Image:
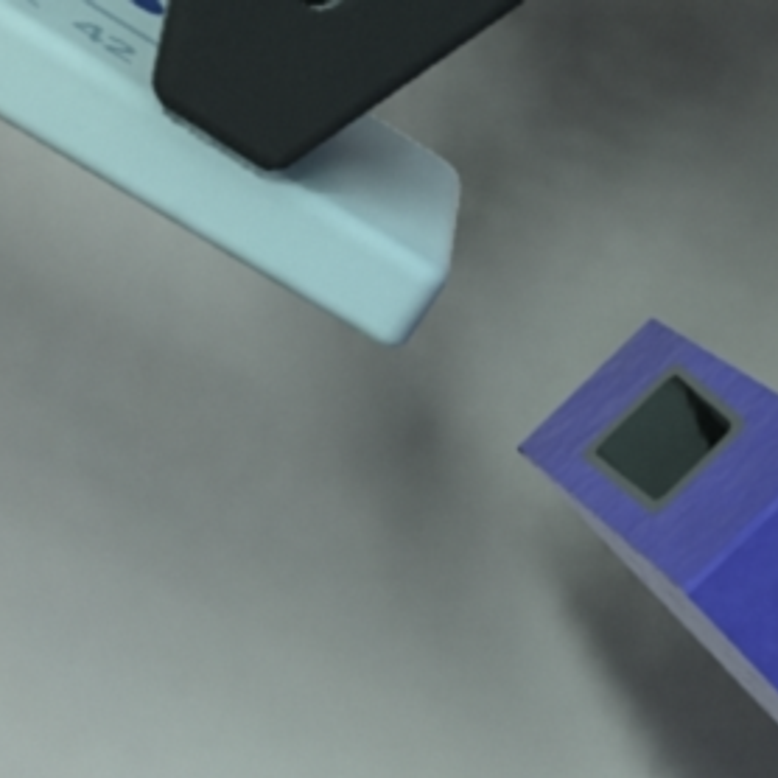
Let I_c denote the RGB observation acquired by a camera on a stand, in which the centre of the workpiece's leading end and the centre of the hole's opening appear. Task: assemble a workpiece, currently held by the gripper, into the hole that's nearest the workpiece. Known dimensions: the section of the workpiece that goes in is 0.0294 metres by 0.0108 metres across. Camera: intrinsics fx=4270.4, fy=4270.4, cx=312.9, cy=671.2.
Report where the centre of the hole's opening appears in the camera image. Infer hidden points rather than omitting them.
[665, 435]

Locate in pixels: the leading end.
[438, 264]

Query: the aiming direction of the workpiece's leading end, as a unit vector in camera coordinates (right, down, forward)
[0.84, 0.49, 0.23]

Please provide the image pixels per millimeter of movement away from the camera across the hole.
2.7

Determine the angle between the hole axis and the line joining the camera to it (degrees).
74

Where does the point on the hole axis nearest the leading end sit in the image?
[473, 231]

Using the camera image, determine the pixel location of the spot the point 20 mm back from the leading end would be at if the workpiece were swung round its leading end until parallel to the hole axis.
[300, 118]

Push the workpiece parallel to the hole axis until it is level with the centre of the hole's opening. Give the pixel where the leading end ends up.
[631, 468]

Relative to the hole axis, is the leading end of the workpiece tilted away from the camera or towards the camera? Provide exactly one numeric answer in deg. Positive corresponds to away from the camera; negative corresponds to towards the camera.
+1

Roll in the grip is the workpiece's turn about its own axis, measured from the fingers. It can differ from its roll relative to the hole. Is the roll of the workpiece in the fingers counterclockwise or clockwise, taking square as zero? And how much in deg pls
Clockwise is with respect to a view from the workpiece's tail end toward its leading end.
19° clockwise

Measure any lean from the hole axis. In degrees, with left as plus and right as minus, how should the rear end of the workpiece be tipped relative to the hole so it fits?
-15°

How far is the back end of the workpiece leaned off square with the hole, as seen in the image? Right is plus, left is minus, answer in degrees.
-15°

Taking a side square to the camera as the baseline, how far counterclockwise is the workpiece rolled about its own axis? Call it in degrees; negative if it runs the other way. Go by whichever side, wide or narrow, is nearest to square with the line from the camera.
-19

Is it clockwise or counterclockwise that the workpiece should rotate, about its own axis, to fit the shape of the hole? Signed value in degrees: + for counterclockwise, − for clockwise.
+19

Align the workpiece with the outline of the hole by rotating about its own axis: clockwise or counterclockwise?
counterclockwise
